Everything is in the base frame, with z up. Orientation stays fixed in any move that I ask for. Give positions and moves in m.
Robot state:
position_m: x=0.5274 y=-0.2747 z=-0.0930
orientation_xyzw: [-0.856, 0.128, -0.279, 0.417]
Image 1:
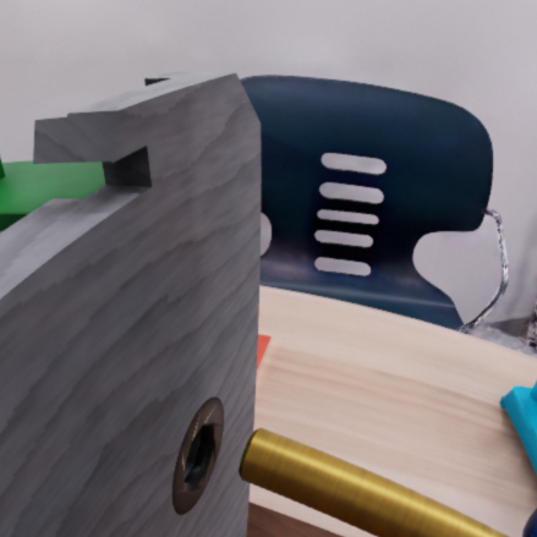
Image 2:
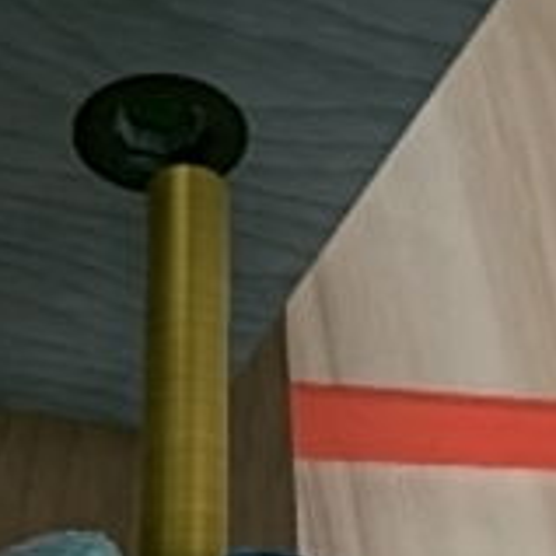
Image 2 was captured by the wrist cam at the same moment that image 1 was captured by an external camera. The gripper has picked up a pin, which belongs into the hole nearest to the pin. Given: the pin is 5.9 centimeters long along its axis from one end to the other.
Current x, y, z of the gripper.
x=0.5274 y=-0.2747 z=-0.0930
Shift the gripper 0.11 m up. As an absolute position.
x=0.5274 y=-0.2747 z=0.0170
